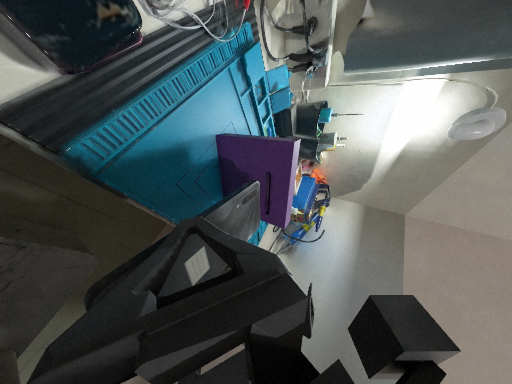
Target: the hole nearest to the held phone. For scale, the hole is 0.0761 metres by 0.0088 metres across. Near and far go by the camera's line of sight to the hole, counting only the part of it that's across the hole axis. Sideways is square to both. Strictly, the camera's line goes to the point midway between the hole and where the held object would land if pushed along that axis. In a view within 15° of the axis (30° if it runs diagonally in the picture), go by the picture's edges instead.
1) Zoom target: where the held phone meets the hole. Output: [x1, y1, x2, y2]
[120, 120, 310, 310]
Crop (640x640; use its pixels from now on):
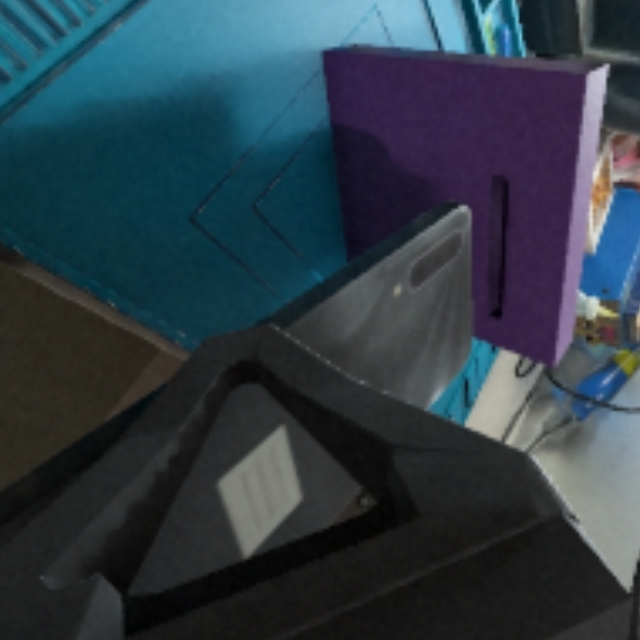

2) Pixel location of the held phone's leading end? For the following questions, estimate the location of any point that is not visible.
[465, 281]

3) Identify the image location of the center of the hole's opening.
[497, 252]

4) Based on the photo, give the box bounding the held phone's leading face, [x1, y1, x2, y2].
[456, 203, 473, 347]

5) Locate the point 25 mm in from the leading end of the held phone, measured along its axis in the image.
[430, 313]

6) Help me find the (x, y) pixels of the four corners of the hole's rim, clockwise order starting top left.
[490, 173], [509, 176], [502, 321], [486, 315]

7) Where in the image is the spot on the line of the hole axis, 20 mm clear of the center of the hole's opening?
[475, 271]

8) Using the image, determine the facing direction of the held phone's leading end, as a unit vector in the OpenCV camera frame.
[0.51, -0.41, 0.75]

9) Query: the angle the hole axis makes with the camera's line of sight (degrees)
38

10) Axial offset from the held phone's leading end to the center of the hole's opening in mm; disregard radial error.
Can't tell exactly from this far: roughly 27 to 51 mm. A closer look would help.

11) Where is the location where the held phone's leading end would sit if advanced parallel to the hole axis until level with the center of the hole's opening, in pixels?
[507, 243]

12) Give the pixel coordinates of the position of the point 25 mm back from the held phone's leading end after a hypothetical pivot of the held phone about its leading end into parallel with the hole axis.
[430, 313]

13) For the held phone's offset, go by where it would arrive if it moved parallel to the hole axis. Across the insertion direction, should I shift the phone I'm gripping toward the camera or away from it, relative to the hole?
I should shift it away from the camera.

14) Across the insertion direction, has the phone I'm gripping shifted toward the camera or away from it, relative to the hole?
It has shifted toward the camera.

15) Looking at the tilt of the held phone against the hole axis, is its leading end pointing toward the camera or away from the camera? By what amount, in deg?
0 degrees
